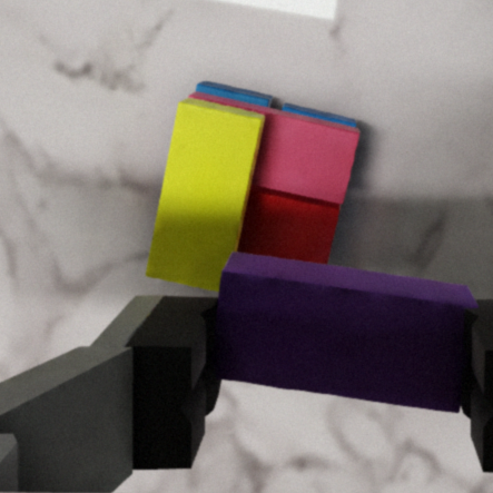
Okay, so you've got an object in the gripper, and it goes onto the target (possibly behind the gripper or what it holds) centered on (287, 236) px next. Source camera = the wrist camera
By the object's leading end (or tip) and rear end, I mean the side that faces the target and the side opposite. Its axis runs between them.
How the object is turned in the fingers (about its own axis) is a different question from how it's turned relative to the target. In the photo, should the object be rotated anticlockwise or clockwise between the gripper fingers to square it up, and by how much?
It should be rotated 8.1° anticlockwise between the fingers.

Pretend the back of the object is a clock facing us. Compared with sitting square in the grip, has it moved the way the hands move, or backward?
It has moved the way the hands move, 8.1°.

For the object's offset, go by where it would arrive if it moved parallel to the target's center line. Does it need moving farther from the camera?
Yes.

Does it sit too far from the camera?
No.

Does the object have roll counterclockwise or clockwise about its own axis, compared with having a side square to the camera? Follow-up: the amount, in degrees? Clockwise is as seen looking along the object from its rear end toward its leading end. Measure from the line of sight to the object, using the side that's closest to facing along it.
8.1° clockwise

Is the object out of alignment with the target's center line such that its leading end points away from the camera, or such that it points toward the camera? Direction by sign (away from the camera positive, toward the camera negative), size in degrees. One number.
0.1

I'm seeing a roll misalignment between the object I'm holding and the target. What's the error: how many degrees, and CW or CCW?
4.3° CCW

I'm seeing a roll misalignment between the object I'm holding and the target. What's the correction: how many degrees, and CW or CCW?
4.3° CW

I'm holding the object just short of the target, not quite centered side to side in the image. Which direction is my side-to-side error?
Rightward.

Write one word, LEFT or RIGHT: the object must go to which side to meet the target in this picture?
LEFT

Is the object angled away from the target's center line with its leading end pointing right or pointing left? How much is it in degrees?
0.6° right

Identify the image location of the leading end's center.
(342, 317)

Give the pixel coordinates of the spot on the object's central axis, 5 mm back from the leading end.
(342, 336)

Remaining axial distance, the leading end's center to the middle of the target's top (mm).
32.5 mm

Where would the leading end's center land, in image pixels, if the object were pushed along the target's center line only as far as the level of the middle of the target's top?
(341, 235)
